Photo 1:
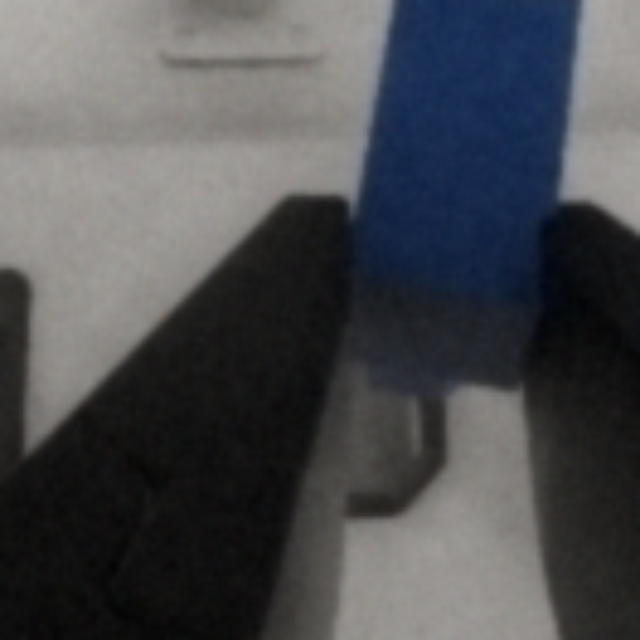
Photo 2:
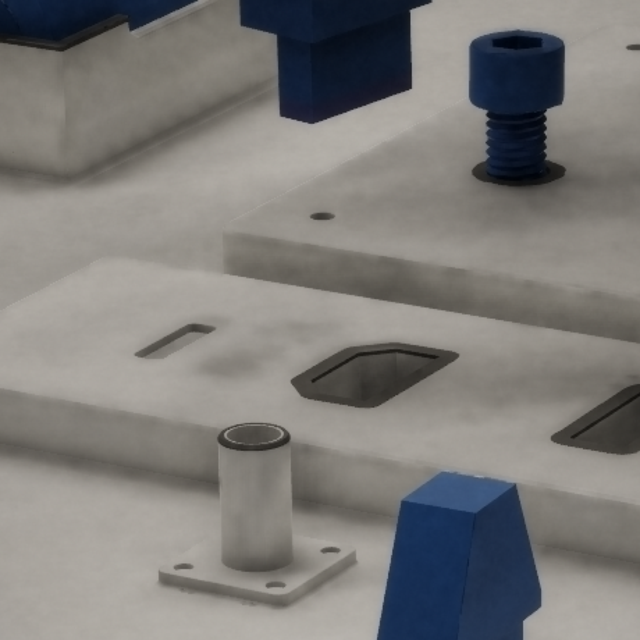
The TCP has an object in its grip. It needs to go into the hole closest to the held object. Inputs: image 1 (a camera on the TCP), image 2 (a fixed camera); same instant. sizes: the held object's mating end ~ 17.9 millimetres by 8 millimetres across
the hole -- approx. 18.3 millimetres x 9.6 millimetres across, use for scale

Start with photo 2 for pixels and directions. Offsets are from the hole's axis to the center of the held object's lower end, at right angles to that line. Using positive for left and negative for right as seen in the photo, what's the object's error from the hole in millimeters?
+2.9 mm
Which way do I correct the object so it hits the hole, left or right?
right
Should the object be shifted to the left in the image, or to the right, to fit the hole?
It should be shifted to the right.
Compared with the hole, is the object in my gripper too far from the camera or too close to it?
It's too far from the camera.
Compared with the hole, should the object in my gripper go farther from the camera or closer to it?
It should go closer to the camera.
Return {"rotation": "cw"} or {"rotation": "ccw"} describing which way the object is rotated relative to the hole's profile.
{"rotation": "cw"}
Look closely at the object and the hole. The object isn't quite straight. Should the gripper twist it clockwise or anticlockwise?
anticlockwise
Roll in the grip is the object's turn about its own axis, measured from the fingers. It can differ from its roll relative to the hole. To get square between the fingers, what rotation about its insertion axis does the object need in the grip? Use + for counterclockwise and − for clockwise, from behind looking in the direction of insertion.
10°
